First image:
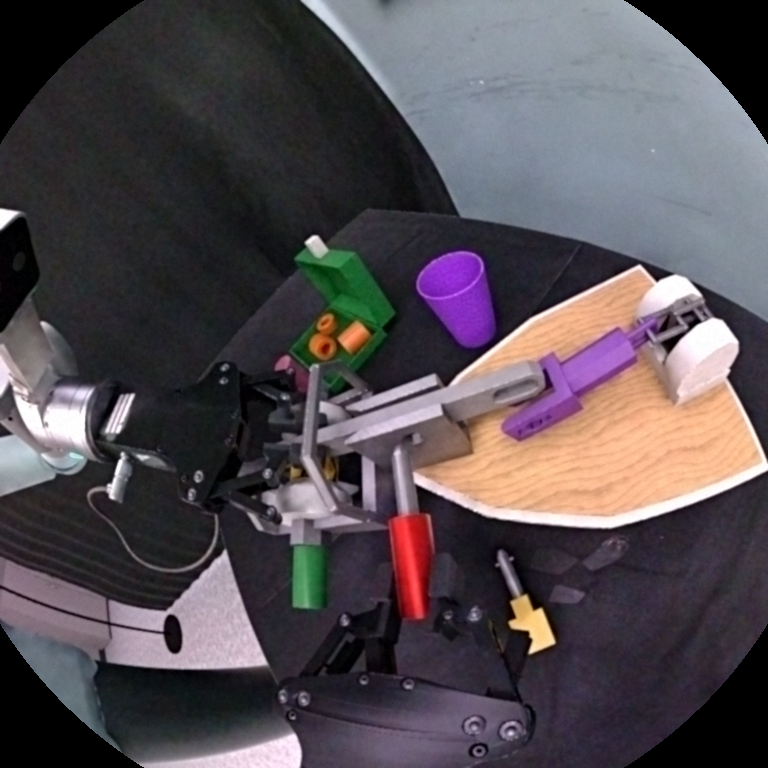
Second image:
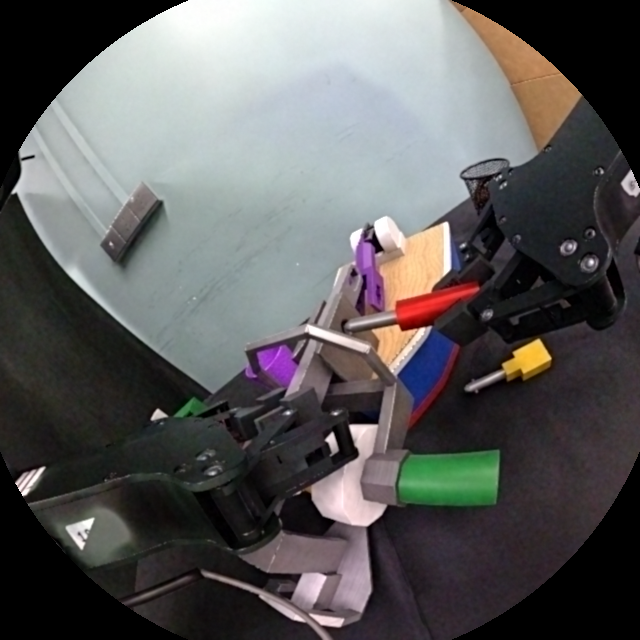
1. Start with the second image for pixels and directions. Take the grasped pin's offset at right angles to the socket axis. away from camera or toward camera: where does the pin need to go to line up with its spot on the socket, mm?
away from camera, 6.7 mm
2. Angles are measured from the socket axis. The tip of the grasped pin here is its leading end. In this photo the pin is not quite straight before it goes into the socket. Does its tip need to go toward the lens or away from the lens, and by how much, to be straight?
Away from the lens, 4°
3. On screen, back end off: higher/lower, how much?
Lower, 3°
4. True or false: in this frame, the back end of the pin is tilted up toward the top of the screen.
False
